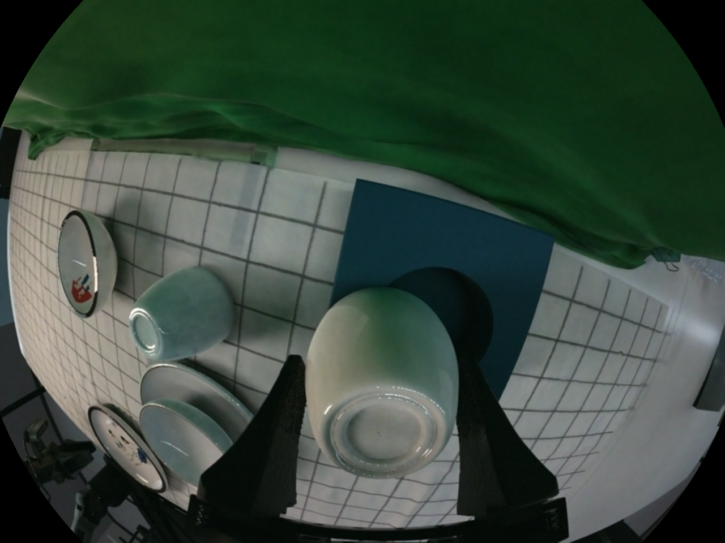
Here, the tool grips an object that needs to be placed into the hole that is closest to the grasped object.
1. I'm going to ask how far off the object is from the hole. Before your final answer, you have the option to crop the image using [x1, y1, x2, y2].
[180, 183, 540, 543]
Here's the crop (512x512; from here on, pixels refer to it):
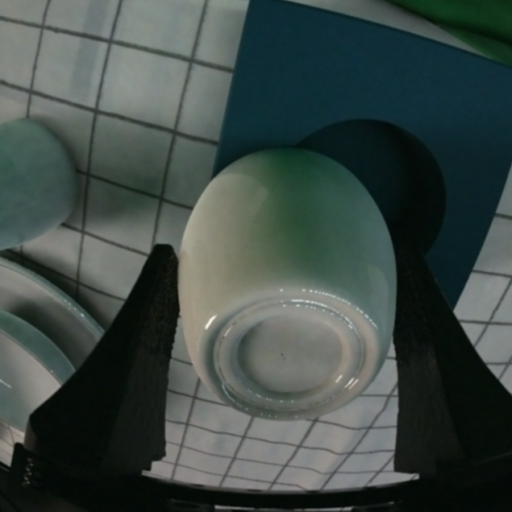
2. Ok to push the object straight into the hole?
No. Tilt the object's back end 4 deg away from the camera, pivoting on its leading end. Move the object 31.1 mm right and 2.2 mm towards the camera. Then slide it straight in.
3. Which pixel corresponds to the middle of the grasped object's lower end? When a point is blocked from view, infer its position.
(284, 241)
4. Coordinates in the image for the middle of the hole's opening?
(357, 214)
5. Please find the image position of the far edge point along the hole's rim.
(372, 290)
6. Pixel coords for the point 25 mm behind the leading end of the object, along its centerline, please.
(285, 268)
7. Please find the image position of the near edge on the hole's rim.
(337, 122)
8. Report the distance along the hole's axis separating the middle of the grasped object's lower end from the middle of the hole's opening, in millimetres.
2.9
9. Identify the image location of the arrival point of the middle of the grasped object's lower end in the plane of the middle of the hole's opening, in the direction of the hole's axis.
(283, 238)
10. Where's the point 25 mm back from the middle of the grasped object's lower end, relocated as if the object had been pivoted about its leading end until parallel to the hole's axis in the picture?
(284, 273)
